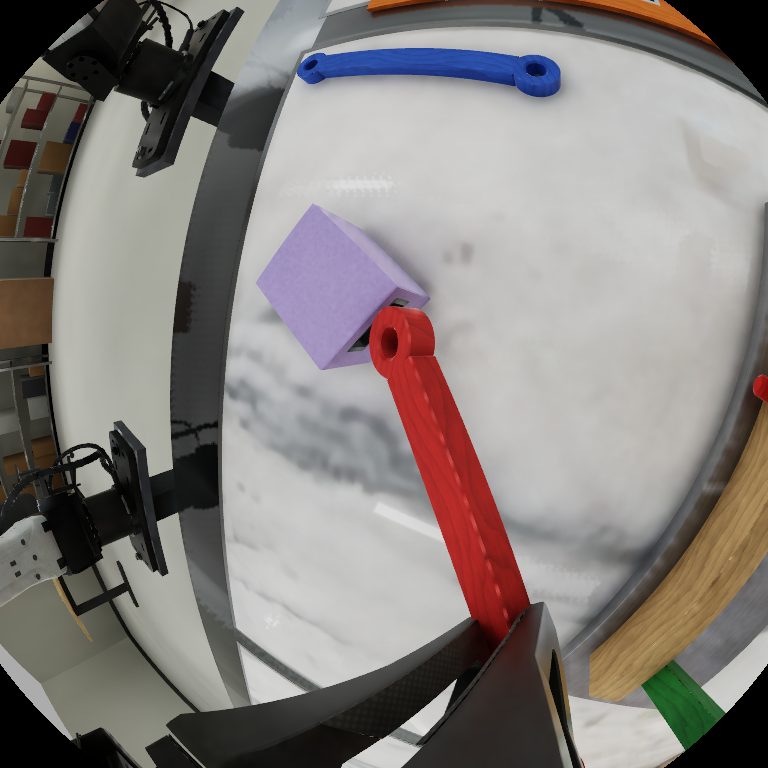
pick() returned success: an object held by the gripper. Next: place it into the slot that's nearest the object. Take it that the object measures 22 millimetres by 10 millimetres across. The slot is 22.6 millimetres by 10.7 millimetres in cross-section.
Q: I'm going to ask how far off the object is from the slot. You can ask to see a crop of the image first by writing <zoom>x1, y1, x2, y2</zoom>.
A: <zoom>270, 190, 620, 540</zoom>
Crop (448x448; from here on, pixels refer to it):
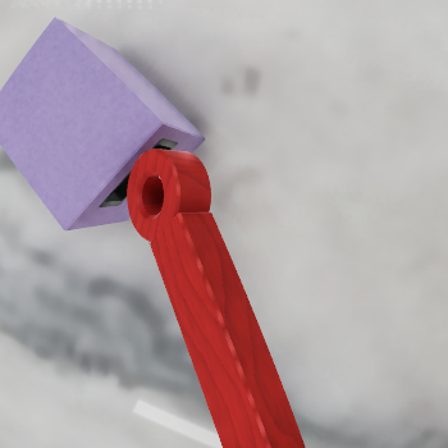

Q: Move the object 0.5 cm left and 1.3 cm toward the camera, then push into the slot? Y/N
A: No. That move goes the wrong way. Swing the object's rear end 17° right and 15° away from the camera, pivoting on its leading end. Twist it 24° clockwise, as seen from its rear end. Shift the object 0.5 cm left and 1.3 cm away from the camera. Then guide it straight in.

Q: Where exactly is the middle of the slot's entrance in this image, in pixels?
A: (138, 174)

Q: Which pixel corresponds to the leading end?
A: (152, 160)

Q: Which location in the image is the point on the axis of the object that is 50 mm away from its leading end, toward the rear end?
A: (227, 349)

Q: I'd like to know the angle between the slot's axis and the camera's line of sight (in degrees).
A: 71°

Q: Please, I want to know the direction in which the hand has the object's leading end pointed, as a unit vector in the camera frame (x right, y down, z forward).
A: [-0.31, -0.87, 0.38]

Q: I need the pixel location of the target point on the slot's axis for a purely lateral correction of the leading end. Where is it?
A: (147, 184)

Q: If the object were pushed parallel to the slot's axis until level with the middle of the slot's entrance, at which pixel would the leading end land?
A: (142, 149)
